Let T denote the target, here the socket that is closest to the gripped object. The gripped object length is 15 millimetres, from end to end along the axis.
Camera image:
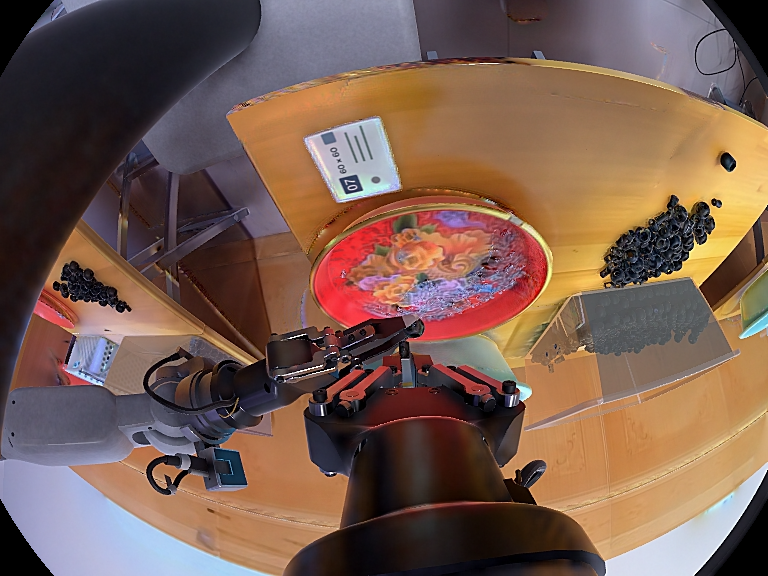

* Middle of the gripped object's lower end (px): (403, 339)
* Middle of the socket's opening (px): (414, 335)
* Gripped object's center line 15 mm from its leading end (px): (404, 358)
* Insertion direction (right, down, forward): [0.00, -0.85, 0.53]
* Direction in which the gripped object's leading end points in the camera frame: [-0.03, -0.94, 0.33]
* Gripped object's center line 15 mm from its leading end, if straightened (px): (404, 357)
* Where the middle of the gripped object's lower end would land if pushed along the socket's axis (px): (403, 331)

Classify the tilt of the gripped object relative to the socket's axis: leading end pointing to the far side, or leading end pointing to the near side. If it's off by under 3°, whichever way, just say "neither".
Near side

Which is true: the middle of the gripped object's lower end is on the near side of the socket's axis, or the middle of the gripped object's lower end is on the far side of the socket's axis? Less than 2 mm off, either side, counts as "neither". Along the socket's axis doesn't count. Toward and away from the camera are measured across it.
Near side

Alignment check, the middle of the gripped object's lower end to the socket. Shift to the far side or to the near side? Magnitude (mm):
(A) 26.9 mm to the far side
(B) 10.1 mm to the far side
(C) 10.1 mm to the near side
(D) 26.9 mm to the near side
B
